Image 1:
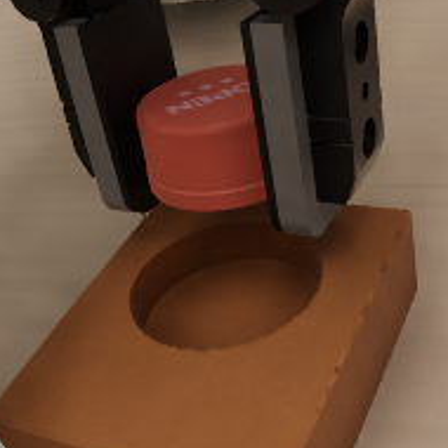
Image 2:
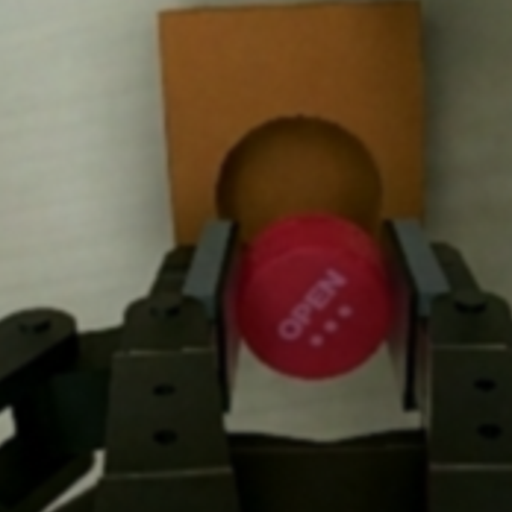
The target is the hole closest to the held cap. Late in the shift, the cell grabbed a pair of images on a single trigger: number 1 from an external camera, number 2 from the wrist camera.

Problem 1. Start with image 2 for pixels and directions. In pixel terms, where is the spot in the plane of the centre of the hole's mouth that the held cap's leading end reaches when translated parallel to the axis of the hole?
(310, 257)
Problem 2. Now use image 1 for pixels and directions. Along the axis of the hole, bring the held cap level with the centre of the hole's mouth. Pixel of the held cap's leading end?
(245, 234)
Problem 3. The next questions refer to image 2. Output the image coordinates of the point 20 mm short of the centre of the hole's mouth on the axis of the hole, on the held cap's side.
(300, 226)
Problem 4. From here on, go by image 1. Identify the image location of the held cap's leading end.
(229, 169)
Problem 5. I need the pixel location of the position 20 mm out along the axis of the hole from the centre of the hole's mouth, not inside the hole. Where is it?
(198, 184)
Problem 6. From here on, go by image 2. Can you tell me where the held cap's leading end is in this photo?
(312, 282)
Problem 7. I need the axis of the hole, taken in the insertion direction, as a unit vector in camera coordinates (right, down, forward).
[-0.02, -0.17, 0.99]
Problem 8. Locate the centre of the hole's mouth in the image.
(299, 197)
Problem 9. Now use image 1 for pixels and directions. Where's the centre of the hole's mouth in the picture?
(224, 280)
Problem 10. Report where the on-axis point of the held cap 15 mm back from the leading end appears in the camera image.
(215, 91)
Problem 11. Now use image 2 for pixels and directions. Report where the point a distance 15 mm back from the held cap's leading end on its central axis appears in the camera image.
(314, 317)
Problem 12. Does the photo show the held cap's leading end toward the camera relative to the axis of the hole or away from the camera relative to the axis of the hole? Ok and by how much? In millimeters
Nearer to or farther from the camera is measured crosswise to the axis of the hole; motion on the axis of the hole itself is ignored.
away, 13.3 mm
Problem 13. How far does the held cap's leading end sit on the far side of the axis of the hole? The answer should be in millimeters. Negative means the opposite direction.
13.3
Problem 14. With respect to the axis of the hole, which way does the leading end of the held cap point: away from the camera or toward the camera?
toward
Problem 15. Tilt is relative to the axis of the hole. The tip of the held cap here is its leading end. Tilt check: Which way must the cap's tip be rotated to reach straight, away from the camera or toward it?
The tip must be rotated 4° away from the camera.
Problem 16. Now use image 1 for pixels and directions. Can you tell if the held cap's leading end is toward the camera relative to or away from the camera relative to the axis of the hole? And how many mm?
away, 12.1 mm
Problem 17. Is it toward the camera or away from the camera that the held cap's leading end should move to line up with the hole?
toward
